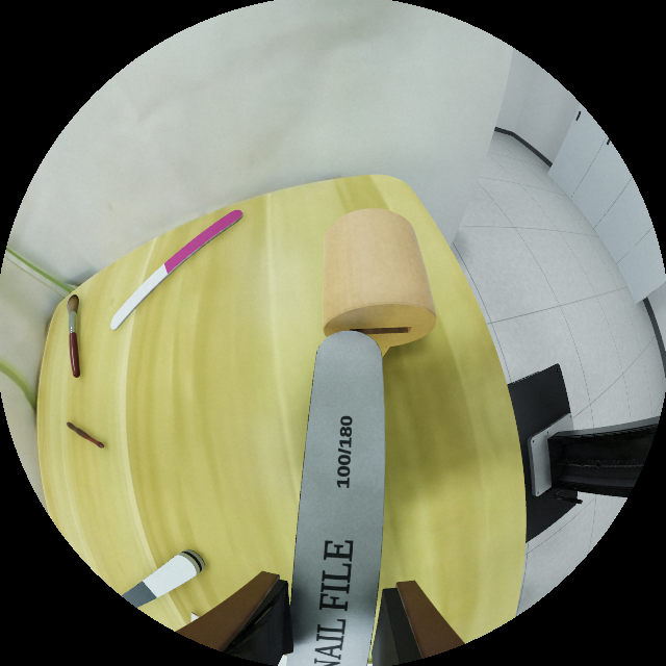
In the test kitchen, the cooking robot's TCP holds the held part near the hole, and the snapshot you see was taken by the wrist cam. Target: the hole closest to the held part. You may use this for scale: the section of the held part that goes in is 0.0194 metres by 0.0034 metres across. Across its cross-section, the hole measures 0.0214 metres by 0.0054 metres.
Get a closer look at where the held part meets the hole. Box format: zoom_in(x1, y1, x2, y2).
zoom_in(200, 260, 510, 570)
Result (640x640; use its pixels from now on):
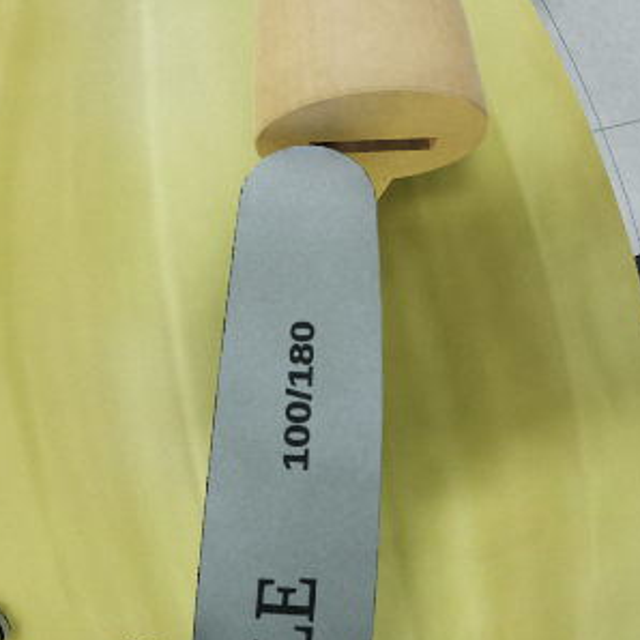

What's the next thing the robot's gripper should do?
Swing the held part's back end 16 degrees farther from the camera, pivoting on its leading end. Move the held part 10 mm right and 6 mm farther from the camera. Then guide it straight in.
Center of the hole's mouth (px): (372, 146)
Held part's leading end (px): (309, 151)
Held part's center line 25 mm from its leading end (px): (303, 308)
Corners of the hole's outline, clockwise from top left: (308, 142), (438, 137), (431, 149), (308, 154)
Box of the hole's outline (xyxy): [308, 137, 438, 154]
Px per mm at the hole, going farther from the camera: 2.2
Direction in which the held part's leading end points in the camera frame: [0.07, -0.79, 0.61]
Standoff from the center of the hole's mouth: 2 mm
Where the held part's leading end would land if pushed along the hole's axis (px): (308, 136)
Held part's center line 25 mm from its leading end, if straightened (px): (314, 317)
